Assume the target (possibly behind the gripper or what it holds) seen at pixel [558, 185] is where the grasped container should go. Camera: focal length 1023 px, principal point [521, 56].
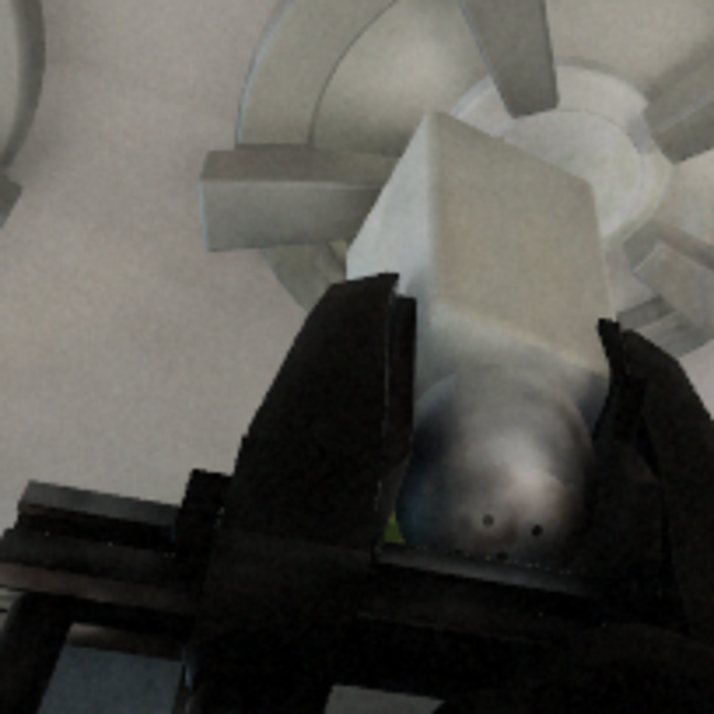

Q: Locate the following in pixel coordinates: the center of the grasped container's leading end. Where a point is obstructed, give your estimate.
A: [470, 221]

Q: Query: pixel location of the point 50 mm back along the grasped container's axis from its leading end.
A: [481, 395]

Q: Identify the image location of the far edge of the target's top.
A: [567, 253]

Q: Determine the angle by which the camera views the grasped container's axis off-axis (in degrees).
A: 29°

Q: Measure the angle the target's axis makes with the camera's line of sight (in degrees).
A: 37°

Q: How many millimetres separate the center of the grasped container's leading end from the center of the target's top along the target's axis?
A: 19 mm

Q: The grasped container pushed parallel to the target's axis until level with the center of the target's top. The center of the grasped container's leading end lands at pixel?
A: [465, 164]

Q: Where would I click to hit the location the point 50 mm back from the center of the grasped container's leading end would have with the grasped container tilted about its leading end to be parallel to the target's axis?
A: [490, 438]

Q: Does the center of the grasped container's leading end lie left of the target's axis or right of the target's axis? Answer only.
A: Left

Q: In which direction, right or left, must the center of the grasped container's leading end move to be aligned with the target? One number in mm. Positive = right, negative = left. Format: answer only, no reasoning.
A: +18

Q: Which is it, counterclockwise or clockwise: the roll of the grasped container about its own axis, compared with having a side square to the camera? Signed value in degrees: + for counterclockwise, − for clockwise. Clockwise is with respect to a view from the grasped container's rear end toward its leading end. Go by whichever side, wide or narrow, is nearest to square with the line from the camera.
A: -32

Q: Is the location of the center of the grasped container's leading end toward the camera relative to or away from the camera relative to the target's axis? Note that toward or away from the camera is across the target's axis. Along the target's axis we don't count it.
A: Toward

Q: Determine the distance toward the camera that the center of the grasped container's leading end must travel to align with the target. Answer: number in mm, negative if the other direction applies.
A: -9

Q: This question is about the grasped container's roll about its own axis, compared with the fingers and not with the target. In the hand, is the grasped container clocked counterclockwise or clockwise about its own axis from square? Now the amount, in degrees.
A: Clockwise, 13°

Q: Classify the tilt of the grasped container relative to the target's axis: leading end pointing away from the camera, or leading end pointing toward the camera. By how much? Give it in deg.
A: Away, 9°

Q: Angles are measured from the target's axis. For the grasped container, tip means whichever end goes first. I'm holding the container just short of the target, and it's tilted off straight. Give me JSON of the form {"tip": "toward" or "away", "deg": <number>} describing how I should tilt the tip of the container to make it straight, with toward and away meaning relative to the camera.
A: {"tip": "toward", "deg": 9}
